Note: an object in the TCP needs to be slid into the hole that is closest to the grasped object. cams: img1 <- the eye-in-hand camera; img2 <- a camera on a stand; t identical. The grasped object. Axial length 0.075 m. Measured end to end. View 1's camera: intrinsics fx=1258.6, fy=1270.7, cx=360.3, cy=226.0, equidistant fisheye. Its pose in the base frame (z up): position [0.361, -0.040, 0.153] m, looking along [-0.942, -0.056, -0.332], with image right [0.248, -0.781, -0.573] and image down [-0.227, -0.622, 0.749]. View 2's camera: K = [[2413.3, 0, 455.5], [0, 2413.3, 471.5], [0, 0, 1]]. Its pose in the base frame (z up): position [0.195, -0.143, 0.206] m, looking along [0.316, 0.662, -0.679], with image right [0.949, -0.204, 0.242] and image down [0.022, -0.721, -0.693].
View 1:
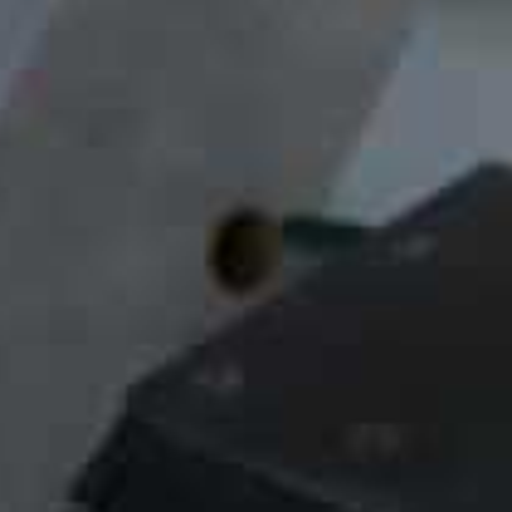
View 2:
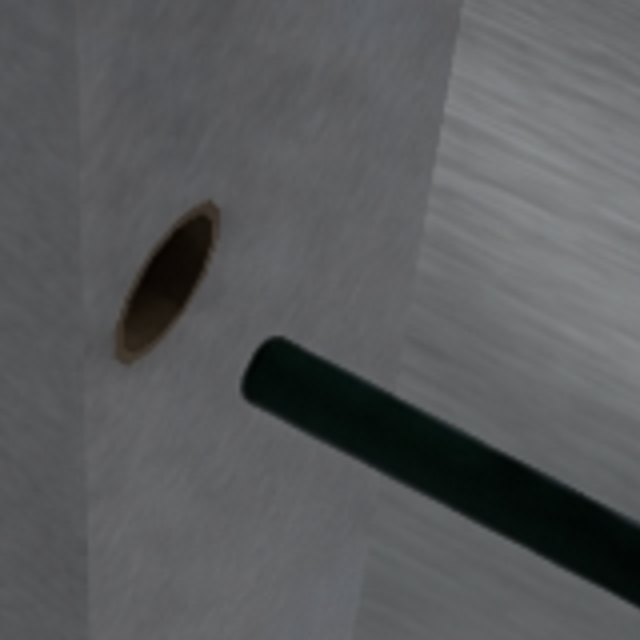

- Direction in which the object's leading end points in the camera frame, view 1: [-0.70, -0.15, 0.70]
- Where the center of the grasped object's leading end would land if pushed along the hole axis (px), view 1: (257, 220)
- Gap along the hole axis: 6 mm
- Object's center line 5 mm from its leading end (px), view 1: (320, 238)
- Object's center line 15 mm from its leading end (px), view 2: (472, 487)
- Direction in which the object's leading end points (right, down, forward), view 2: [-0.87, -0.49, 0.11]

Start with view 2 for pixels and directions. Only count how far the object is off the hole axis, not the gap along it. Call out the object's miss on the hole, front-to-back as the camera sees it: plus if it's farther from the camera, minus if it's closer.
+3 mm
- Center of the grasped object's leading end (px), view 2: (251, 362)
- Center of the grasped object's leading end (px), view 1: (289, 231)

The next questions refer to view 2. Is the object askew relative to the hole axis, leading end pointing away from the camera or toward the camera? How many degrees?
Toward, 4 degrees

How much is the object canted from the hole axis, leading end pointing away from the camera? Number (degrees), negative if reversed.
-4
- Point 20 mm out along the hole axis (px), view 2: (466, 448)
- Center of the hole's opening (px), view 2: (168, 283)
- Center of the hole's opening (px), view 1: (244, 252)
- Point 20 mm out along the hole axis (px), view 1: (366, 298)
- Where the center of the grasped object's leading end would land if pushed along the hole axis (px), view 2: (170, 317)

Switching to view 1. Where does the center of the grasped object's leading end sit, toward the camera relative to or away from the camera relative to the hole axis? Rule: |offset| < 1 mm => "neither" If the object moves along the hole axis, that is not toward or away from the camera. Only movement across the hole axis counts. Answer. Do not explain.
neither
